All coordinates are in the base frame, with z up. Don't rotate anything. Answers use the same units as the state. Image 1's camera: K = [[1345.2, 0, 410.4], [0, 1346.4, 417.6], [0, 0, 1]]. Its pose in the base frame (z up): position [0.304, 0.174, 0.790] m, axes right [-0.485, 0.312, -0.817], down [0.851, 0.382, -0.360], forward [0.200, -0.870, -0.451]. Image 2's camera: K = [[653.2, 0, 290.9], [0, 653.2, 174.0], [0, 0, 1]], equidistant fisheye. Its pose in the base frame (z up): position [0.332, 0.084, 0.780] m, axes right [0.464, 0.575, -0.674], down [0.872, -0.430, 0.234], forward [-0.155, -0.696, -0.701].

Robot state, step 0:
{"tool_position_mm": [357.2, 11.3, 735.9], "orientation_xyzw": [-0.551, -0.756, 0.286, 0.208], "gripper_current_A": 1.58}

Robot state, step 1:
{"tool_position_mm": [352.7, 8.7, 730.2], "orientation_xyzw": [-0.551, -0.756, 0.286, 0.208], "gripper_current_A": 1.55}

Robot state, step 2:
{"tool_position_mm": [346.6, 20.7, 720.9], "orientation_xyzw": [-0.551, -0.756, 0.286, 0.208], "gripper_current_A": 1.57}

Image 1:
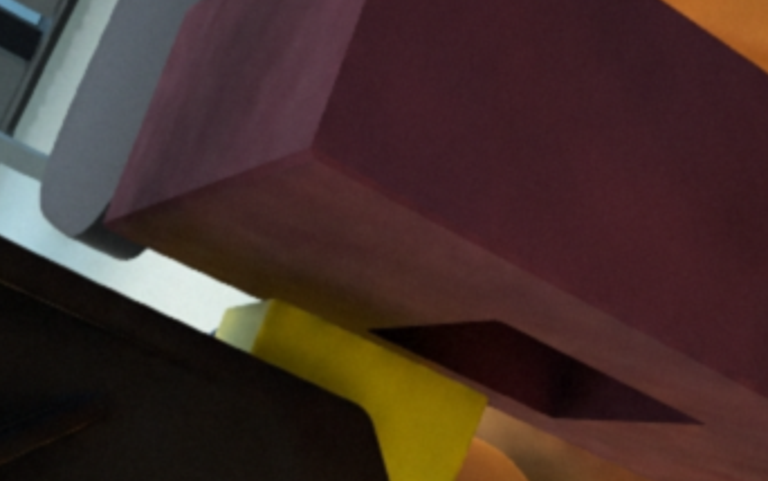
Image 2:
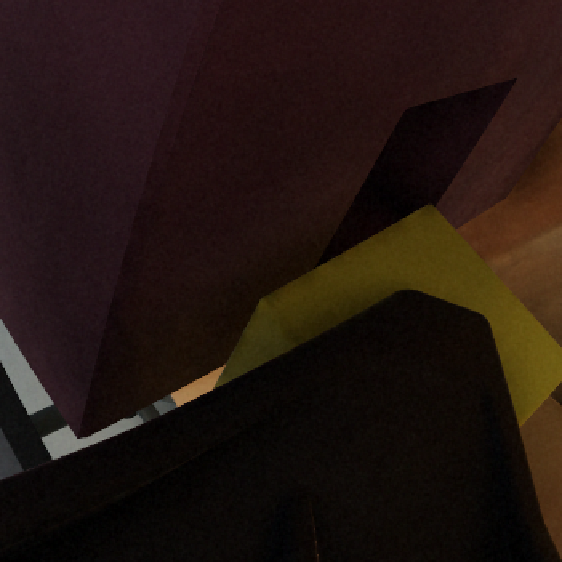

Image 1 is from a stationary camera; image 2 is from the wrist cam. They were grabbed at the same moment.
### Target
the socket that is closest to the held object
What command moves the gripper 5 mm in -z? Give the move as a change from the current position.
[0.0, 0.0, -5.0]
